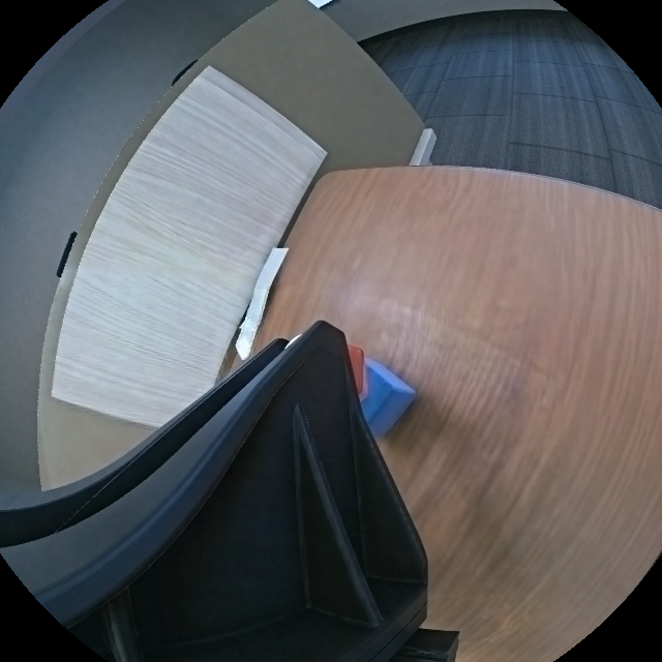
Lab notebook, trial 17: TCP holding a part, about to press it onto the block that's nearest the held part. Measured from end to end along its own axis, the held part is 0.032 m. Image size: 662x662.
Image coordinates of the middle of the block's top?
(351, 396)

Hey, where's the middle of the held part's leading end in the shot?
(353, 389)

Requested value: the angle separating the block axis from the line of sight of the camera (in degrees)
31.8°

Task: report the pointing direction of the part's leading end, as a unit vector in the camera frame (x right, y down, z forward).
[0.59, 0.46, 0.66]

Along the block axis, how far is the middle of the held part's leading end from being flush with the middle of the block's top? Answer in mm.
11.1 mm

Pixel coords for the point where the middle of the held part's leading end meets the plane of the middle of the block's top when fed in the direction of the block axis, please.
(366, 391)

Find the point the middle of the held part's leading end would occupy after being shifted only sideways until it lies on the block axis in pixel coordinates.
(336, 394)

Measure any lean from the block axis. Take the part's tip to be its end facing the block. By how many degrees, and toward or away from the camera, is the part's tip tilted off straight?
4.3 degrees, toward the camera.

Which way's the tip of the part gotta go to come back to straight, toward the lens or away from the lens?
Away

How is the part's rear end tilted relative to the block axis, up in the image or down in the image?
Up

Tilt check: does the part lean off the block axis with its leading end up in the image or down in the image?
Down

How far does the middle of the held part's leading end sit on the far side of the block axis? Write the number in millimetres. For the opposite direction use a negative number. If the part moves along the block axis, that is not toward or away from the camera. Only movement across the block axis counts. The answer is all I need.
-7.2

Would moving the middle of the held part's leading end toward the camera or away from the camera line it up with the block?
Away
